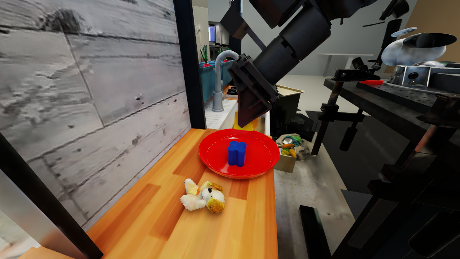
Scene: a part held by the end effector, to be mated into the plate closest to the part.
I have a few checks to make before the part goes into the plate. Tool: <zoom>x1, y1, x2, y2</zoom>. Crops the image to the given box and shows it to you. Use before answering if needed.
<zoom>170, 30, 350, 210</zoom>
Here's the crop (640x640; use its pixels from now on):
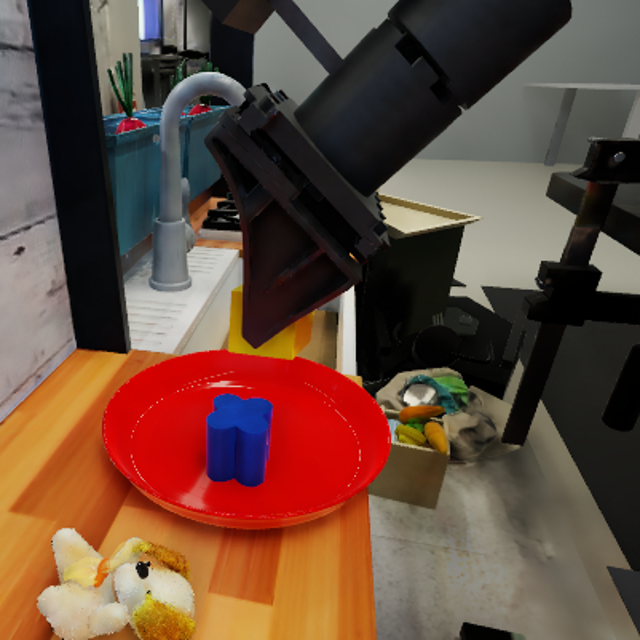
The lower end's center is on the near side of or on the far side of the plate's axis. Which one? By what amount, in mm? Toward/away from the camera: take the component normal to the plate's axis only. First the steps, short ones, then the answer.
Lower end at (270,346), plate at (244,413)
Gap along the axis ≈ 44.3 mm
Pushed straight in, it lands at (266,406)
Its miss has a component of 8.0 px to the far side
Scale that way ≈ 0.85 px/mm
Offset = 8.0 / 0.85 = 9.4 mm
=> far side, 9.4 mm
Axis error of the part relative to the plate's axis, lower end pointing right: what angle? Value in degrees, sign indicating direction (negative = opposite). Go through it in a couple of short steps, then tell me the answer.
Lower end at (270,346)
10 mm back along its center line: (271,332)
If it were straight, that would be at (271,332)
The difference has a component of 0.2 px right
At about 1.64 px/mm, that's 0.2 / 1.64 = 0.1 mm
Its rear end leans asin(0.1 / 10) = 1° that way, so its lower end points left
=> -1
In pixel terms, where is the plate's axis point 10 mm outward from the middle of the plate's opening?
(245,400)
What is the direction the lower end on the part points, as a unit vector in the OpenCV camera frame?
[-0.02, 0.88, 0.48]
